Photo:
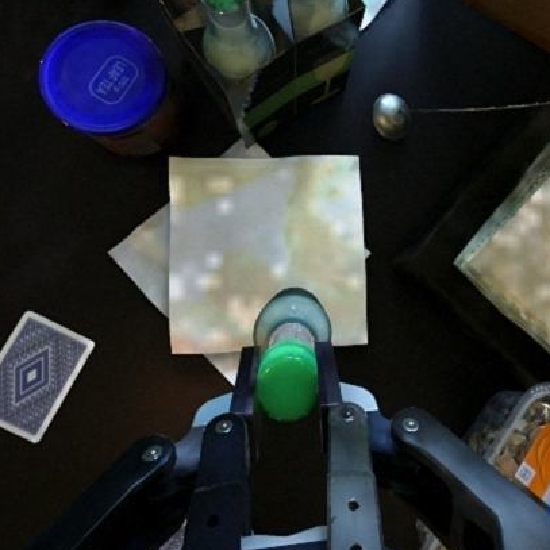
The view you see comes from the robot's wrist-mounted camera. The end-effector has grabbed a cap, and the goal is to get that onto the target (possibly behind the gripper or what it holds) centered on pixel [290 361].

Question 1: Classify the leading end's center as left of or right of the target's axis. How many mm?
0.0 mm
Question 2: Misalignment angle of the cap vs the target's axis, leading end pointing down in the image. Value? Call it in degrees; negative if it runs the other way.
-7
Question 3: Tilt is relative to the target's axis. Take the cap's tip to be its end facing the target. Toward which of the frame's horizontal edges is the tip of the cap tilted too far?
Toward the top edge
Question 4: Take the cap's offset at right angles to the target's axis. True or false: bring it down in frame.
False
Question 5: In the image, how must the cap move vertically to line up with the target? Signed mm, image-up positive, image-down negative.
+2.4 mm
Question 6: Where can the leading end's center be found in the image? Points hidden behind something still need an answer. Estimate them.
[289, 368]
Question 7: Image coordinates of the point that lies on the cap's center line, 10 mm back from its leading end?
[288, 378]
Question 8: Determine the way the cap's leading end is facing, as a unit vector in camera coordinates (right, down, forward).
[-0.08, -0.03, 1.00]
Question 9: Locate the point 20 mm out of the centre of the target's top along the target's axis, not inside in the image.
[288, 374]
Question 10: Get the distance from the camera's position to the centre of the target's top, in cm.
16.5 cm
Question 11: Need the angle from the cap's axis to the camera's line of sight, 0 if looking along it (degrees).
22
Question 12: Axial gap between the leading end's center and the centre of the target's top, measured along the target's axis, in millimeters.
Can't tell exactly when looking along the axis: probably 0 to 9 mm. A look from the side would help.
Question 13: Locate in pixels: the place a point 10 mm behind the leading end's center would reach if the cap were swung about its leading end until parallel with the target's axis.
[289, 375]
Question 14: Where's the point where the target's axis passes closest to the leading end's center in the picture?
[289, 362]
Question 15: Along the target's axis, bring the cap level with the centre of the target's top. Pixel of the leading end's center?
[290, 367]
